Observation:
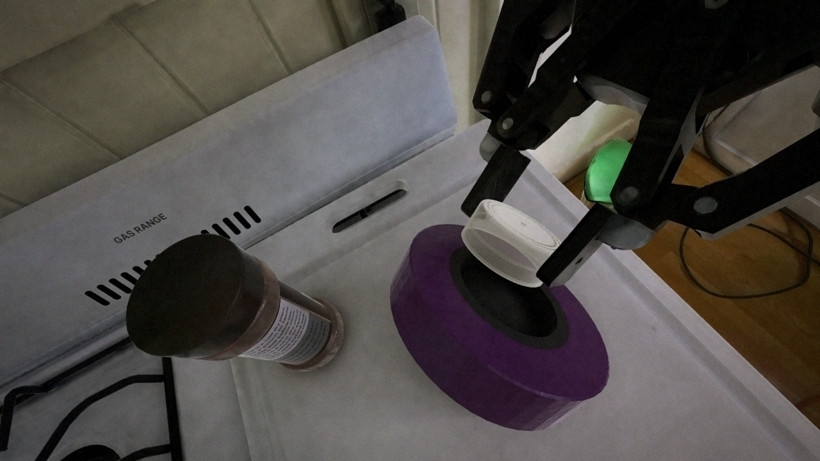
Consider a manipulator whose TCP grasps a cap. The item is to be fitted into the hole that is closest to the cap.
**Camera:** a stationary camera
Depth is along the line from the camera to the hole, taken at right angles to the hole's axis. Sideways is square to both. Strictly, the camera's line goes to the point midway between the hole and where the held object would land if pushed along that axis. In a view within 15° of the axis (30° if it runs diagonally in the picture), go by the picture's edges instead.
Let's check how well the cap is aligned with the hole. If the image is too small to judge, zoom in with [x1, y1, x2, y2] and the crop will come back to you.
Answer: [390, 190, 590, 390]
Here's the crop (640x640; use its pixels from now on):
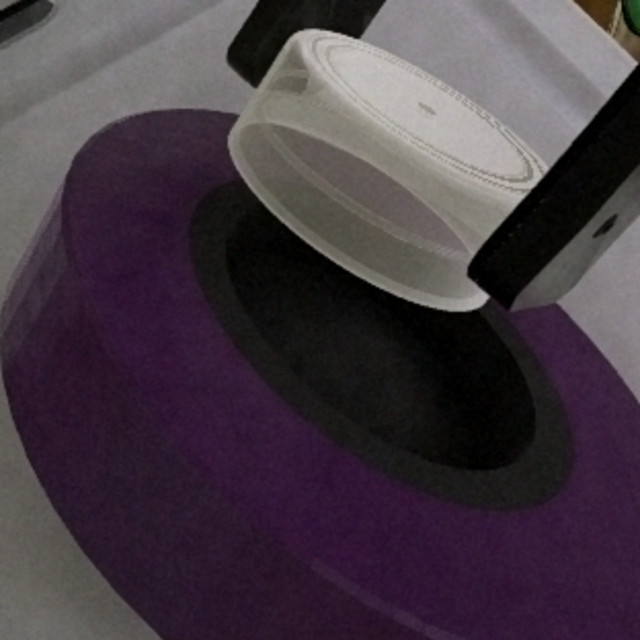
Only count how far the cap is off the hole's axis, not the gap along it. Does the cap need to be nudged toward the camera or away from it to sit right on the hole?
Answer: Toward it
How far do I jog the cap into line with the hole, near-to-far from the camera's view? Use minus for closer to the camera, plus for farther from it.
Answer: -13.6 mm
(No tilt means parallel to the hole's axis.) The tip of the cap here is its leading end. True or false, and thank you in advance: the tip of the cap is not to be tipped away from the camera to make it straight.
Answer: False
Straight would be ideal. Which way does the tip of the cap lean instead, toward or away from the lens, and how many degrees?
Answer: Toward the lens, 4.3°
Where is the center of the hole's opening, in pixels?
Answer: (379,320)
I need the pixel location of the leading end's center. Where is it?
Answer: (356,207)
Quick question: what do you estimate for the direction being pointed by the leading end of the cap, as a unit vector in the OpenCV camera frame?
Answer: [-0.43, 0.80, 0.43]
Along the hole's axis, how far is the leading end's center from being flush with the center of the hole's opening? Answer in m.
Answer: 0.0055 m
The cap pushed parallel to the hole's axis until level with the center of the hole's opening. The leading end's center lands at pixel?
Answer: (337,233)
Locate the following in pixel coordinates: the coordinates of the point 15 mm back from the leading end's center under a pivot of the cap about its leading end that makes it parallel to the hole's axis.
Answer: (414,130)
